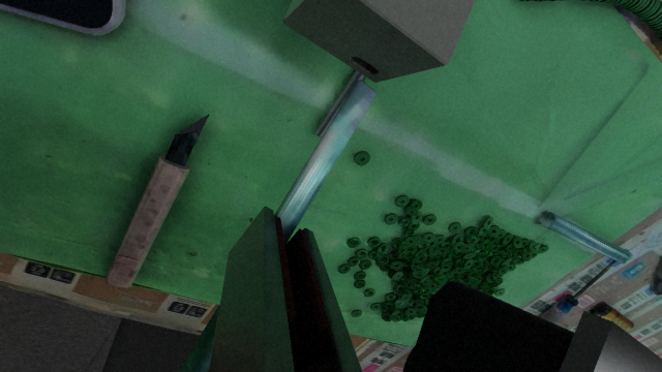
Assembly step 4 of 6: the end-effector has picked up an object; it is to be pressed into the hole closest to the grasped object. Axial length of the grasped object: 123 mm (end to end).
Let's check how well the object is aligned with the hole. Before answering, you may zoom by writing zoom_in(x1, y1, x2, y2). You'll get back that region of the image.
zoom_in(300, 40, 460, 200)
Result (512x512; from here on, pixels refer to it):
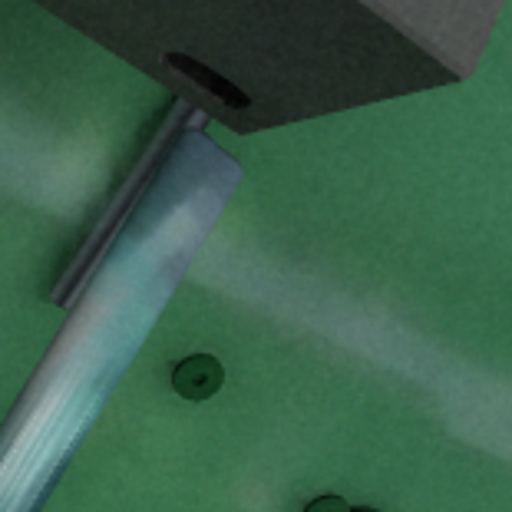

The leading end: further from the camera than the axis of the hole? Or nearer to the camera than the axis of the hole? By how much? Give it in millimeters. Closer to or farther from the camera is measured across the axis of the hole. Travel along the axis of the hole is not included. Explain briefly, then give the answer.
Leading end at (214, 148), hole at (204, 80)
Gap along the axis ≈ 6.2 mm
Pushed straight in, it lands at (236, 97)
Its miss has a component of 2.1 px further from the camera
Scale that way ≈ 3.56 px/mm
Offset = 2.1 / 3.56 = 0.6 mm
=> Further, 0.6 mm

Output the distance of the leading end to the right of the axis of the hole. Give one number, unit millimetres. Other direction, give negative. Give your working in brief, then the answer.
Leading end at (214, 148), hole at (204, 80)
Gap along the axis ≈ 6.2 mm
Pushed straight in, it lands at (236, 97)
Its miss has a component of 36.0 px to the right
Scale that way ≈ 9.09 px/mm
Offset = 36.0 / 9.09 = 4.0 mm
=> 4.0

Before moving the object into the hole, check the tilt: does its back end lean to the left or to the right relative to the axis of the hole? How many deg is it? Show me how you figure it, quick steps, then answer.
Leading end at (214, 148)
30 mm back along its center line: (73, 379)
If it were straight, that would be at (108, 397)
The difference has a component of 38.6 px to the left
At about 9.17 px/mm, that's 38.6 / 9.17 = 4.2 mm
Its back end leans asin(4.2 / 30) = 8° that way, so its leading end points to the right
=> Left, 8°
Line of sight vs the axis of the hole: 68°
